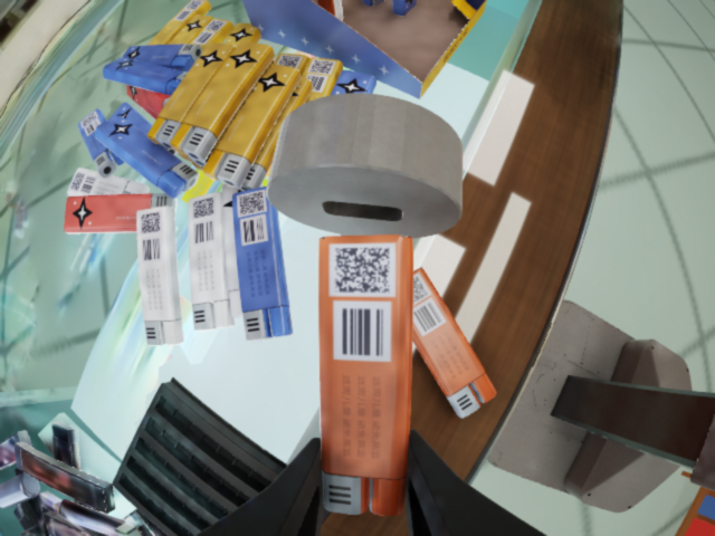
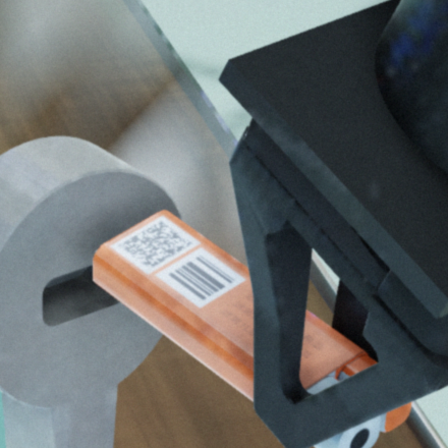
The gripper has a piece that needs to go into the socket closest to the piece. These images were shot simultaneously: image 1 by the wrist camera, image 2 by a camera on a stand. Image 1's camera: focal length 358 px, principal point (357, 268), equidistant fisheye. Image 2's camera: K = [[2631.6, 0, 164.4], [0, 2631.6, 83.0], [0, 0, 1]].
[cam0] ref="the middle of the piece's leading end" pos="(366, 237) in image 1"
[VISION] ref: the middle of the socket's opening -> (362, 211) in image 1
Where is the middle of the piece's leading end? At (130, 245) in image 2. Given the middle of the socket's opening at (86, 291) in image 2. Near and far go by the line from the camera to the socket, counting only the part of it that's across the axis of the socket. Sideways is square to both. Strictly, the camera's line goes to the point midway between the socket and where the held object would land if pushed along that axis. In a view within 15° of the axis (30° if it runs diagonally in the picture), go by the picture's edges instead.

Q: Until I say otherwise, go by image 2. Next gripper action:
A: Tilt the piece's rear end 3.0 deg toward the top of the picture and 11.3 deg toward the viewer, pivoting on its leading end. Turn it 8.2 deg clockwise, as seen from its rear end. Shift the piece 15.0 mm toward the bottom of the picture and 9.6 mm away from the viewer. Then push it straight in.
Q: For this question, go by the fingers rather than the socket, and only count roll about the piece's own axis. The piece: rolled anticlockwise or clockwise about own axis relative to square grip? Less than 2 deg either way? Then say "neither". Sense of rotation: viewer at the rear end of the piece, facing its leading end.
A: anticlockwise
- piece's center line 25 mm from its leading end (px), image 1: (366, 330)
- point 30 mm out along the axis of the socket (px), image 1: (351, 302)
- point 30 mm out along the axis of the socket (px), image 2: (160, 340)
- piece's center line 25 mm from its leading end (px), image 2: (201, 297)
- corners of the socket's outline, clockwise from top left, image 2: (42, 282), (129, 252), (129, 299), (42, 330)
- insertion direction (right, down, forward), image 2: [-0.61, -0.33, 0.72]
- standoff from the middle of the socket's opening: 13.7 mm
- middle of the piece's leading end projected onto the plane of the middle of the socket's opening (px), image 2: (96, 224)
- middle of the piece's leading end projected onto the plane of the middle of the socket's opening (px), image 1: (371, 191)
